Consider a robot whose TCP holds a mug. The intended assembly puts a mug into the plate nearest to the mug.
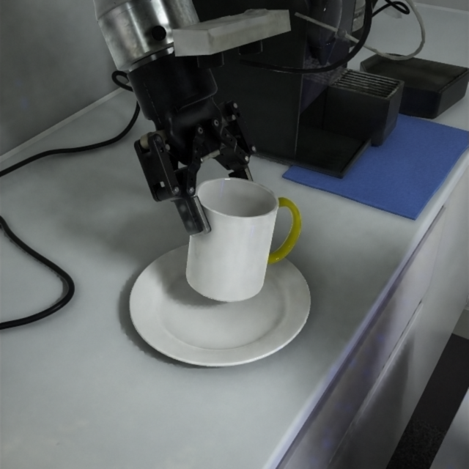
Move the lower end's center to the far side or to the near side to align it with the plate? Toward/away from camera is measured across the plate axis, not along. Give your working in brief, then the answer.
Lower end at (224, 279), plate at (219, 295)
Gap along the axis ≈ 14.7 mm
Pushed straight in, it lands at (224, 289)
Its miss has a component of 5.3 px to the far side
Scale that way ≈ 0.65 px/mm
Offset = 5.3 / 0.65 = 8.2 mm
=> Near side
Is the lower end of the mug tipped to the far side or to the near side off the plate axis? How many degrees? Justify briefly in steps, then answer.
Lower end at (224, 279)
50 mm back along its center line: (230, 238)
If it were straight, that would be at (223, 241)
The difference has a component of 3.3 px to the far side
At about 0.62 px/mm, that's 3.3 / 0.62 = 5.3 mm
Its rear end leans asin(5.3 / 50) = 6° that way, so its lower end points to the near side
=> Near side, 6°
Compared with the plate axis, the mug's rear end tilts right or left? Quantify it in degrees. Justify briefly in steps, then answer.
Lower end at (224, 279)
50 mm back along its center line: (230, 238)
If it were straight, that would be at (223, 241)
The difference has a component of 7.4 px right
At about 1.0 px/mm, that's 7.4 / 1.0 = 7.4 mm
Its rear end leans asin(7.4 / 50) = 9° that way, so its lower end points left
=> Right, 9°
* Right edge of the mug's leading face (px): (261, 282)
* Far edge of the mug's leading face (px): (223, 258)
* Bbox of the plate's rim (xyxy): [133, 241, 306, 361]
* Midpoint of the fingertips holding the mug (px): (231, 228)
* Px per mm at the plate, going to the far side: 0.7
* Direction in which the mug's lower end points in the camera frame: [-0.13, 0.85, 0.51]
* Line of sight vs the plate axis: 47°
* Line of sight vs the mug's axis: 55°
